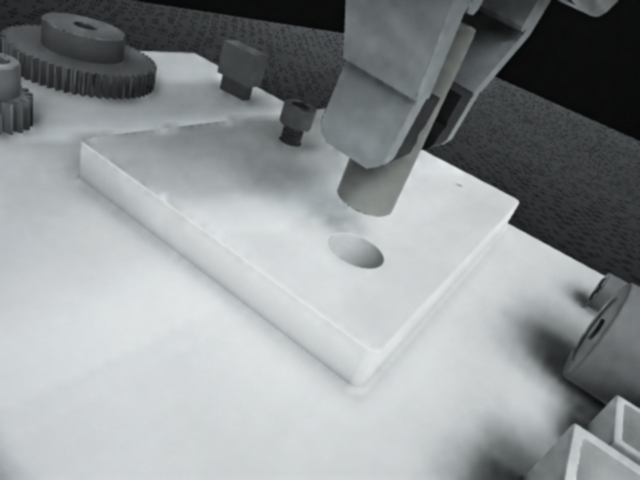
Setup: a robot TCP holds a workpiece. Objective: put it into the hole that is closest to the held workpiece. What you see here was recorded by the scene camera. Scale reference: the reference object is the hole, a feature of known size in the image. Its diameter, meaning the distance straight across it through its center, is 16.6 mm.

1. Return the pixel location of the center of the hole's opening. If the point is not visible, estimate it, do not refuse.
(356, 249)
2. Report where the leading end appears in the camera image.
(364, 201)
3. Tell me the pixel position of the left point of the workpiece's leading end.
(337, 189)
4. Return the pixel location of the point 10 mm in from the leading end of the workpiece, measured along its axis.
(377, 169)
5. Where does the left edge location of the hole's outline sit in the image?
(328, 238)
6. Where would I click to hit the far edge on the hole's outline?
(361, 236)
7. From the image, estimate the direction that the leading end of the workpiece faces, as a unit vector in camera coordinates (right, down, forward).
[-0.32, 0.81, 0.50]
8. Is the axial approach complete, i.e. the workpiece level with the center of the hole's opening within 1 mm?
No
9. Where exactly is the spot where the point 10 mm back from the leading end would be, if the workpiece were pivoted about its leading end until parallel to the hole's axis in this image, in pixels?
(377, 169)
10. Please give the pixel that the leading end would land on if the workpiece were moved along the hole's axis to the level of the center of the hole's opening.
(347, 242)
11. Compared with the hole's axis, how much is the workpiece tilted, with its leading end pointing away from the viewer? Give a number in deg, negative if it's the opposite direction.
0.1
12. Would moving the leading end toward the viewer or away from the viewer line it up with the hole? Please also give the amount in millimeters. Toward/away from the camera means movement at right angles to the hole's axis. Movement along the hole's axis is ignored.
Toward, 1.8 mm
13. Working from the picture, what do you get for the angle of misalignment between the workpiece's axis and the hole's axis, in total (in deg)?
0.4°
